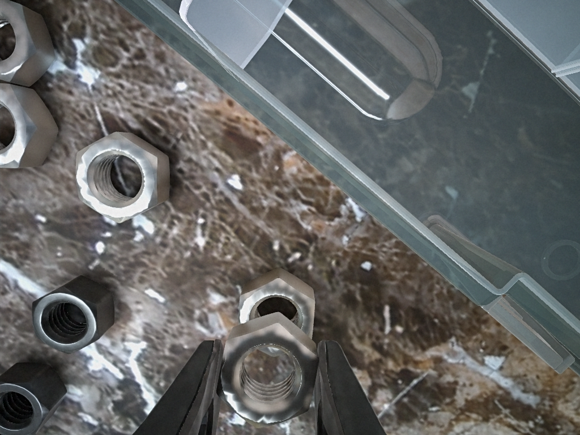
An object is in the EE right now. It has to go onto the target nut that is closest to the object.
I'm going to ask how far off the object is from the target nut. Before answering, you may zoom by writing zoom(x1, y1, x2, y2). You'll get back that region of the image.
zoom(160, 245, 350, 435)
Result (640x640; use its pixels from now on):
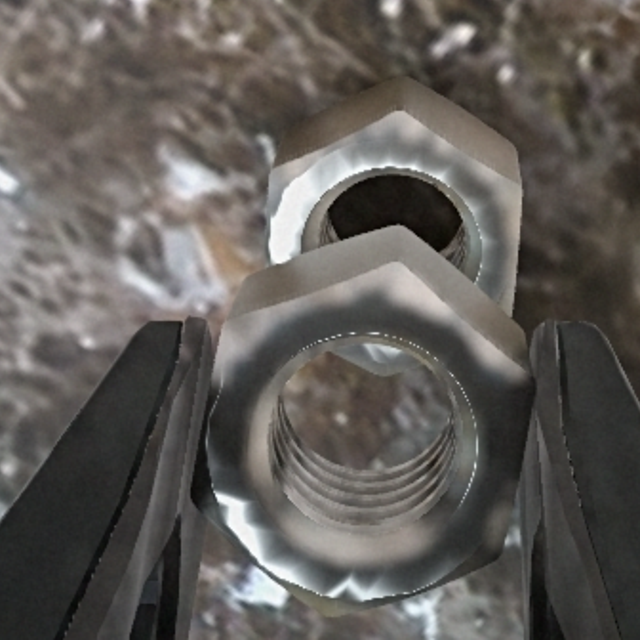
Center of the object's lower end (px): [369, 379]
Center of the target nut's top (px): [391, 252]
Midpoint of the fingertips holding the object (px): [366, 393]
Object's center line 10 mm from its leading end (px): [363, 433]
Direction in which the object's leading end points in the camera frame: [-0.02, -0.02, 1.00]
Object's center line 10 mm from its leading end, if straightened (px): [360, 454]
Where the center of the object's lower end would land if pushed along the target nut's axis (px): [377, 297]
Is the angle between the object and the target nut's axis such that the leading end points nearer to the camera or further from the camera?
Further
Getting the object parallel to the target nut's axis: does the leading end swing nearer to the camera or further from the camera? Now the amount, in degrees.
10° nearer
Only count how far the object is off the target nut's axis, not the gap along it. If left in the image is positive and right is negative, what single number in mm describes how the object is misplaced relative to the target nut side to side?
+1 mm
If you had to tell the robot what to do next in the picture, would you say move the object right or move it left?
I'd say move it right.
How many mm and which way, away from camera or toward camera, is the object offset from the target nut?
5 mm away from the camera.
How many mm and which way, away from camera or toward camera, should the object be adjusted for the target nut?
5 mm toward the camera.
